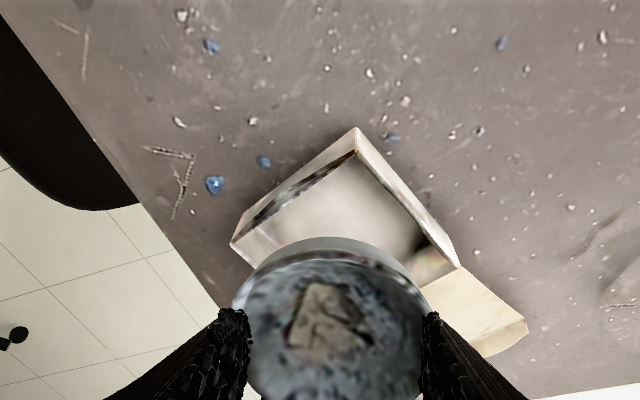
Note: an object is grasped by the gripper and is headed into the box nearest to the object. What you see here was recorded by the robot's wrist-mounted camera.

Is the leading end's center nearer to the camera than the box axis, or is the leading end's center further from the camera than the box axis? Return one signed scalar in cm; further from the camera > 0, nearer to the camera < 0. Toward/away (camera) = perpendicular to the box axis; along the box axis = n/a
0.36
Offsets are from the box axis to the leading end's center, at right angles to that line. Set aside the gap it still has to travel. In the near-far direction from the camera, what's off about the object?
It's too far from the camera.
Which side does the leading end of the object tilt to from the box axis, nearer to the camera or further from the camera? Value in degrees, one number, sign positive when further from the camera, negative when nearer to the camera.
14
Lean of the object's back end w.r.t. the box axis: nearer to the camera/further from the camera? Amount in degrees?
nearer, 14 degrees
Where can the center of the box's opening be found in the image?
(344, 257)
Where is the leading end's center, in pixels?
(332, 315)
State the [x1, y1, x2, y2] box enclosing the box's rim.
[231, 153, 458, 332]
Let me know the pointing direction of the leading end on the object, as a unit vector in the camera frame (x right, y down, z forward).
[0.07, -0.31, 0.95]
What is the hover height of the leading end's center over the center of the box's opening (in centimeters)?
2.04 cm
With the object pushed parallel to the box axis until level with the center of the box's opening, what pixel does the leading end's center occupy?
(334, 265)
